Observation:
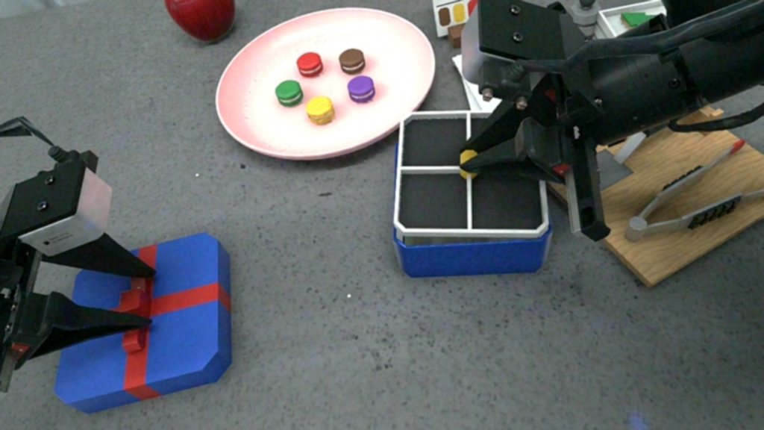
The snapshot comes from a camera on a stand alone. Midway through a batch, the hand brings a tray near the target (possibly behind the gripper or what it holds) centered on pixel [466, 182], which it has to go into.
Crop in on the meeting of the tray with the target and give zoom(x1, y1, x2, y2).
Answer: zoom(340, 30, 630, 320)
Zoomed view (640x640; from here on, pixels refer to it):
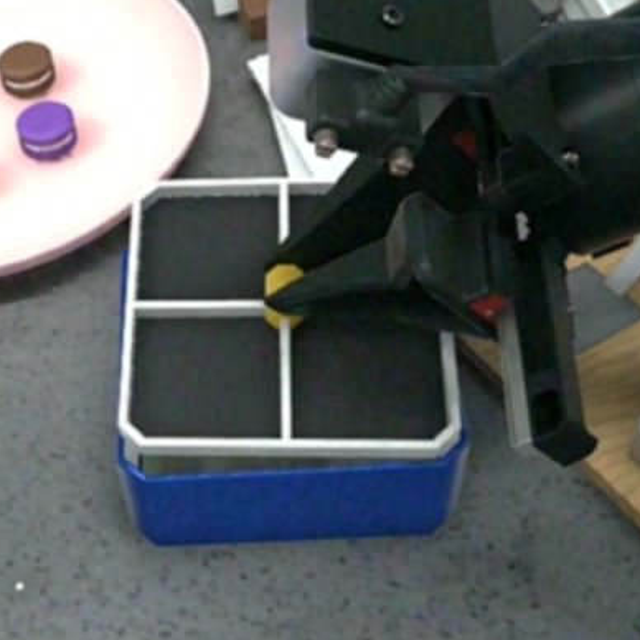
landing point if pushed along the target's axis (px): (284, 338)
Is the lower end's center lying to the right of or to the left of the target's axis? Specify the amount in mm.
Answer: right, 1.8 mm
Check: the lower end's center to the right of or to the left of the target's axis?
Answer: right
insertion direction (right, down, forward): [0.15, 0.58, 0.80]
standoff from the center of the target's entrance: 11.8 mm
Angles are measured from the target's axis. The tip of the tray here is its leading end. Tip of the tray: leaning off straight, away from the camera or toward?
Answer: Away
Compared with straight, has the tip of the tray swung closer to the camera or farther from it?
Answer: farther
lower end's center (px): (284, 317)
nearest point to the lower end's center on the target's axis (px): (279, 315)
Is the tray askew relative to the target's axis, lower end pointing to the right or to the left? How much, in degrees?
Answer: left, 2.1 deg
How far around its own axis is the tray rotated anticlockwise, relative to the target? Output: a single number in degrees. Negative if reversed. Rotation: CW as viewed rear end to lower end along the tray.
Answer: -3.2
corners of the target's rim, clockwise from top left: (126, 236), (419, 212), (466, 459), (121, 477)
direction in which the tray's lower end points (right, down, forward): [0.12, 0.47, 0.88]
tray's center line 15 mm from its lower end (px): (285, 293)
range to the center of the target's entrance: 41.7 cm
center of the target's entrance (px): (279, 337)
